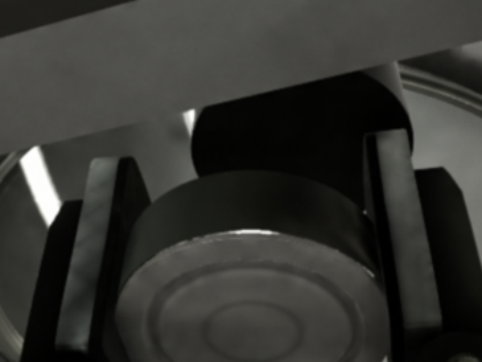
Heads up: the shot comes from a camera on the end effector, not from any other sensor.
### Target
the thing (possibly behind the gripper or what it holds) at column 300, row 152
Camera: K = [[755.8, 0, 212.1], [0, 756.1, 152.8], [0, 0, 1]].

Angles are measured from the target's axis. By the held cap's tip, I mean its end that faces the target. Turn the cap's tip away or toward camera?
toward
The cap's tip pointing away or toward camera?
away
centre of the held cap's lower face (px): (253, 266)
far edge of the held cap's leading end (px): (258, 344)
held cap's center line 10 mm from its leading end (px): (252, 318)
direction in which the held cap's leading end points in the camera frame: [0.05, -0.64, 0.77]
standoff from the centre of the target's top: 26.1 mm
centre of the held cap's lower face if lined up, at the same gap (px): (308, 264)
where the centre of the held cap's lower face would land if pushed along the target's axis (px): (254, 154)
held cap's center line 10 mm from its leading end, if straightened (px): (253, 319)
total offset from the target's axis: 8.5 mm
